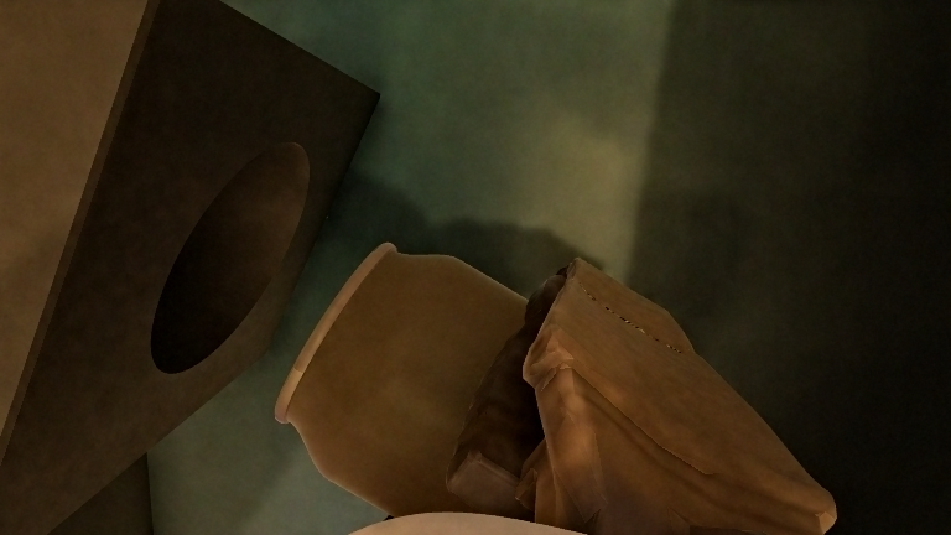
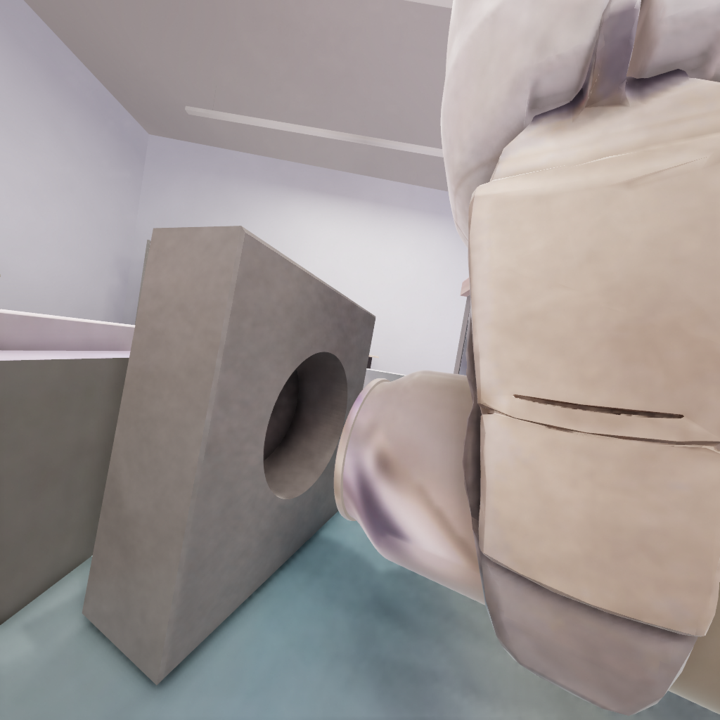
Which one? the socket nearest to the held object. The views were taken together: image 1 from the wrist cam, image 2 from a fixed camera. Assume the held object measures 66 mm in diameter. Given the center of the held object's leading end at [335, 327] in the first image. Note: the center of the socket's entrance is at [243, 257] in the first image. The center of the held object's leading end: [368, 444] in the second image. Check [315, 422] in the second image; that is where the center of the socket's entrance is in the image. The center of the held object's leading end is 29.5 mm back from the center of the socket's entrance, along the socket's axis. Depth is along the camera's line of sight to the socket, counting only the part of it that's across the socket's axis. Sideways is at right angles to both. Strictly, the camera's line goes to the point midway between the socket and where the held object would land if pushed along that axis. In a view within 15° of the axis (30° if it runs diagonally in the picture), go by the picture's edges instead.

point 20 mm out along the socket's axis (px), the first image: [311, 291]
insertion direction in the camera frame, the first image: [-0.89, -0.45, -0.05]
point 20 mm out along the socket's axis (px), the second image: [353, 434]
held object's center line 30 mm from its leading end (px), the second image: [445, 466]
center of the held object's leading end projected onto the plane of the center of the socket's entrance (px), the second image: [307, 426]
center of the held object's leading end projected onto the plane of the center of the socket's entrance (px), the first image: [235, 278]

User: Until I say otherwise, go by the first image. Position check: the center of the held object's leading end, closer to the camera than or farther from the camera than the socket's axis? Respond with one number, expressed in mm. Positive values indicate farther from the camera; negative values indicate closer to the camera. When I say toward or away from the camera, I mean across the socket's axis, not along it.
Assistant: 3.0

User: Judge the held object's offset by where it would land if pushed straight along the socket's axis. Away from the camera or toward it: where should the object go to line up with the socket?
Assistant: Toward it

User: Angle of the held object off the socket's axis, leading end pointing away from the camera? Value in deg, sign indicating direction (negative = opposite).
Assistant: 1

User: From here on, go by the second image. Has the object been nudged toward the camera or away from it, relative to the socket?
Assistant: Toward it

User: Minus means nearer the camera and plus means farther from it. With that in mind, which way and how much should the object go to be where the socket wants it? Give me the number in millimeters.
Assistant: +6.0 mm
